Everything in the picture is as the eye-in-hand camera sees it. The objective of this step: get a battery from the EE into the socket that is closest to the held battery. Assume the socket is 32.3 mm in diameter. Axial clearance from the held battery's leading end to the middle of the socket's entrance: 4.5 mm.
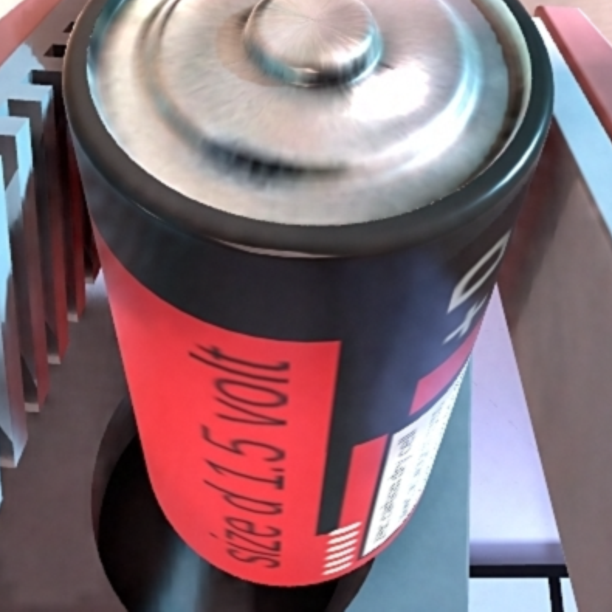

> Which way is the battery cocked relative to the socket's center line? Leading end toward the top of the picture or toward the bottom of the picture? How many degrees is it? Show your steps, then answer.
Leading end at (289, 420)
50 mm back along its center line: (307, 117)
If it were straight, that would be at (396, 204)
The difference has a component of 85.5 px toward the top of the picture
At about 12.7 px/mm, that's 85.5 / 12.7 = 6.7 mm
Its back end leans asin(6.7 / 50) = 8° that way, so its leading end points toward the bottom of the picture
So: Down, 8°
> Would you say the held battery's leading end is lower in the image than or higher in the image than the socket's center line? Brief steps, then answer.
Leading end at (289, 420), socket at (243, 478)
Gap along the axis ≈ 4.5 mm
Pushed straight in, it lands at (284, 431)
Its miss has a component of 48.0 px toward the top of the picture
Scale that way ≈ 9.81 px/mm
Offset = 48.0 / 9.81 = 4.9 mm
So: Higher
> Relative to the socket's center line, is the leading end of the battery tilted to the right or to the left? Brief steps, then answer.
Leading end at (289, 420)
50 mm back along its center line: (307, 117)
If it were straight, that would be at (396, 204)
The difference has a component of 84.9 px to the left
At about 14.42 px/mm, that's 84.9 / 14.42 = 5.9 mm
Its back end leans asin(5.9 / 50) = 7° that way, so its leading end points to the right
So: Right
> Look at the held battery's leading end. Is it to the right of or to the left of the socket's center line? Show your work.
Leading end at (289, 420), socket at (243, 478)
Gap along the axis ≈ 4.5 mm
Pushed straight in, it lands at (284, 431)
Its miss has a component of 39.3 px to the right
Scale that way ≈ 8.85 px/mm
Offset = 39.3 / 8.85 = 4.4 mm
So: Right
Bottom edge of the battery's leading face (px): (286, 588)
